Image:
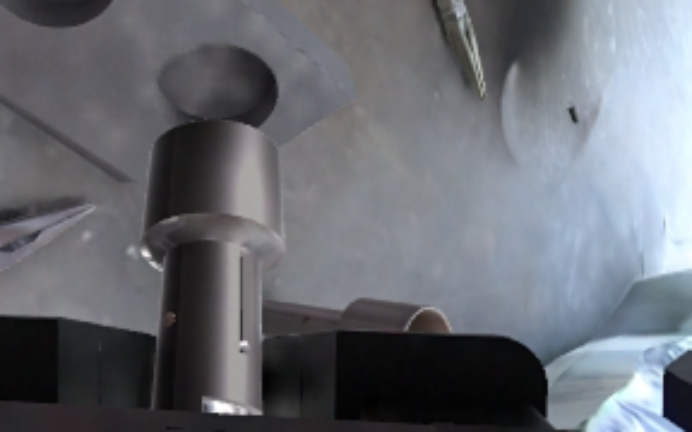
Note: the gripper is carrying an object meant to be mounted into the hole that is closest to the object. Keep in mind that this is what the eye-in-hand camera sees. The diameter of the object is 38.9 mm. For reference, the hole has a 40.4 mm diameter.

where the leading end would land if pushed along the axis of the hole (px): [215, 104]
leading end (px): [214, 160]
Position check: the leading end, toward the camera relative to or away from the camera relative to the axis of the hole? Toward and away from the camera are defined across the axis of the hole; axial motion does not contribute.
away
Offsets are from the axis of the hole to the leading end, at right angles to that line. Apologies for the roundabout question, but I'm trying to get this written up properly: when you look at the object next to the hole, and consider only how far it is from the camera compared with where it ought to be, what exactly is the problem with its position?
It's too far from the camera
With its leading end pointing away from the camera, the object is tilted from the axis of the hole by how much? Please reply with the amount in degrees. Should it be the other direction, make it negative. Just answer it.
-8
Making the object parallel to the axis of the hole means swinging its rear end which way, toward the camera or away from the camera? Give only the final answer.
toward
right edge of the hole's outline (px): [278, 96]
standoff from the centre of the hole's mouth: 25 mm
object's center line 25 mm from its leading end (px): [212, 233]
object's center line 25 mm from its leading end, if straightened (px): [212, 226]
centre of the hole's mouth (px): [214, 94]
